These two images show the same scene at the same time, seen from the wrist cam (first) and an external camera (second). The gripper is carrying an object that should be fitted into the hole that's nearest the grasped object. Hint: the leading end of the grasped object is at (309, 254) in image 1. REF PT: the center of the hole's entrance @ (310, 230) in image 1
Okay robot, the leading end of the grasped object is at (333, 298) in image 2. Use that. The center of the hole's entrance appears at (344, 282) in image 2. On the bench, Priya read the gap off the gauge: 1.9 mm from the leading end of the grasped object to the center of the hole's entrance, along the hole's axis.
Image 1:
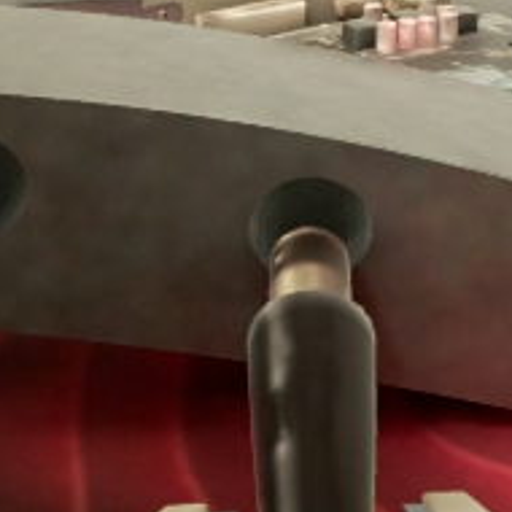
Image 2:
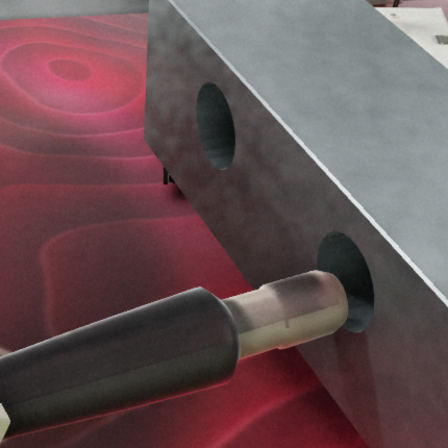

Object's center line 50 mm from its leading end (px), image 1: (311, 480)
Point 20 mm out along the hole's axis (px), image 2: (240, 311)
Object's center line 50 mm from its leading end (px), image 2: (51, 381)
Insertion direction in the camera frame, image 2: [0.88, -0.25, 0.42]
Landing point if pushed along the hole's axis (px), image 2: (342, 296)
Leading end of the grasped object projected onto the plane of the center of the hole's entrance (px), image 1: (309, 248)
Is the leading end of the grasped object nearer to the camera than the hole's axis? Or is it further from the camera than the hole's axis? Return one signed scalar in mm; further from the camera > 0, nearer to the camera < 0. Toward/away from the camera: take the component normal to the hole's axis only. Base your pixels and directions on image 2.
+1.9
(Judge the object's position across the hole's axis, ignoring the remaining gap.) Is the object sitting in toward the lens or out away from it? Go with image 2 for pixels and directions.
out
